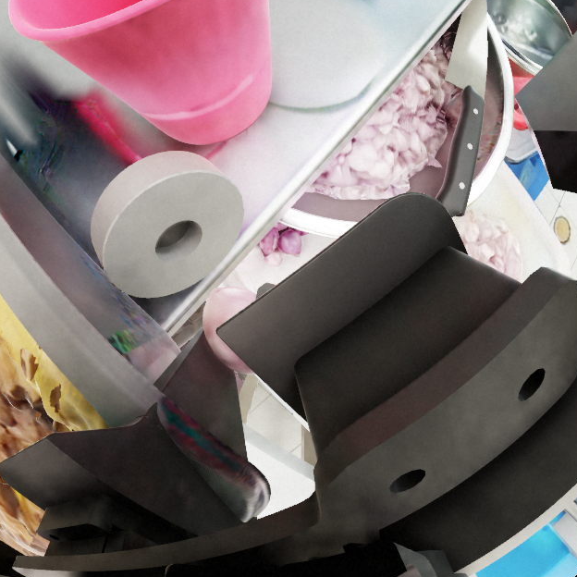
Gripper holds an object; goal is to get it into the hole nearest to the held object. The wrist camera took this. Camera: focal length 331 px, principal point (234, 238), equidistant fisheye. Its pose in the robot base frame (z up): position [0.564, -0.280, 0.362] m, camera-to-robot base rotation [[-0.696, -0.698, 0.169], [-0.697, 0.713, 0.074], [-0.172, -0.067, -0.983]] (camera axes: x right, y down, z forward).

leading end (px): (215, 291)
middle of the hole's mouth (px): (179, 242)
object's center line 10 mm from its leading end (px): (229, 310)
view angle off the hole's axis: 49 degrees
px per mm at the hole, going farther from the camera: 1.6
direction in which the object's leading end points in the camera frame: [-0.50, -0.55, 0.67]
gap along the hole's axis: 28 mm
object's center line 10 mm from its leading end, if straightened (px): (230, 311)
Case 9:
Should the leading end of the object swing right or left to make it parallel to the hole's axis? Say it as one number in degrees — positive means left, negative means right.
2
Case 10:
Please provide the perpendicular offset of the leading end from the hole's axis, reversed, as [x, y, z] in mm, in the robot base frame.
[0.1, -0.3, 0.1]
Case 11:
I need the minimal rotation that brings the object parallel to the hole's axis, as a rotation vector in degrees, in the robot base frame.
[0, -7, 0]
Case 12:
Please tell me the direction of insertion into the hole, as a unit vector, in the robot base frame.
[0.90, 0.00, -0.43]
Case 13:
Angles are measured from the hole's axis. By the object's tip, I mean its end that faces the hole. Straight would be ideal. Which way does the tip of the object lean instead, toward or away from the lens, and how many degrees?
Away from the lens, 7°
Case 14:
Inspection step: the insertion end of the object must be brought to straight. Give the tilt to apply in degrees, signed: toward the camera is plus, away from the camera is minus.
7°
